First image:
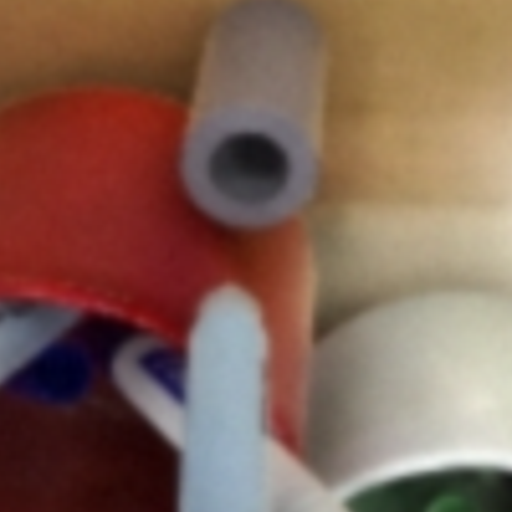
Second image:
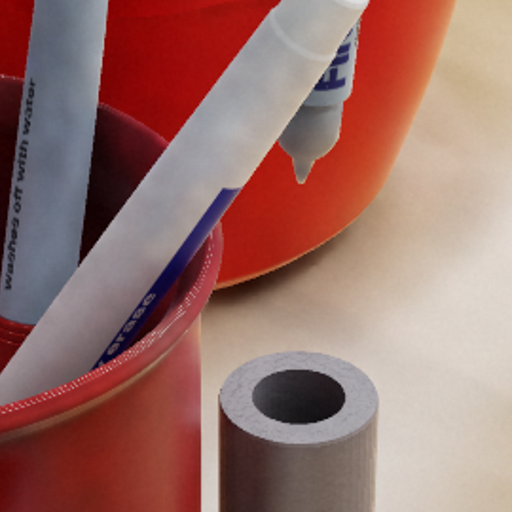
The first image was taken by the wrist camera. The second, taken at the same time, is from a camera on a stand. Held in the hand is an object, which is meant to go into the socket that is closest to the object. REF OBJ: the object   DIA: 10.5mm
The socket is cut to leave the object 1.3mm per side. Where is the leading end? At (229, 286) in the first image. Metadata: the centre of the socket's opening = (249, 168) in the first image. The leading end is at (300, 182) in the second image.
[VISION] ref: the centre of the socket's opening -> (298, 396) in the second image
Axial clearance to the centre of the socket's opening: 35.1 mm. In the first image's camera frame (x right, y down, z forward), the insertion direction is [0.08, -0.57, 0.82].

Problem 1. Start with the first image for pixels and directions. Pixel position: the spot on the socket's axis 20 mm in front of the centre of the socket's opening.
(239, 232)
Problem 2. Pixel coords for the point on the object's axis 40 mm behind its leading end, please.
(225, 456)
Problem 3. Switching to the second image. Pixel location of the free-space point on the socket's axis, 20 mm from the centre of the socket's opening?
(300, 276)
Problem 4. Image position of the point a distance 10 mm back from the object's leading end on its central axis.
(308, 118)
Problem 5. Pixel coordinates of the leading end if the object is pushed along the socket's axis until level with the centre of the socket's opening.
(296, 395)
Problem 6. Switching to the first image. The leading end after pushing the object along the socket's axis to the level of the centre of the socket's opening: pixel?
(247, 169)
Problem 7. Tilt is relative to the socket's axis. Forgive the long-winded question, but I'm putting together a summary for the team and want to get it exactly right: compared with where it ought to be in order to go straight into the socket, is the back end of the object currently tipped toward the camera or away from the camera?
Toward
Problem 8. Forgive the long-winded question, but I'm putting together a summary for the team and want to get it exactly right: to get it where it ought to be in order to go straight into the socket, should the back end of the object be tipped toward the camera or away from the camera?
Away
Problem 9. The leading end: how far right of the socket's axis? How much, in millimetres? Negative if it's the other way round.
-0.3
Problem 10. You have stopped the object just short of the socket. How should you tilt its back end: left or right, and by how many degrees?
Left, 4°
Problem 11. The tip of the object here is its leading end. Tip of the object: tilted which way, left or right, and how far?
4° to the left
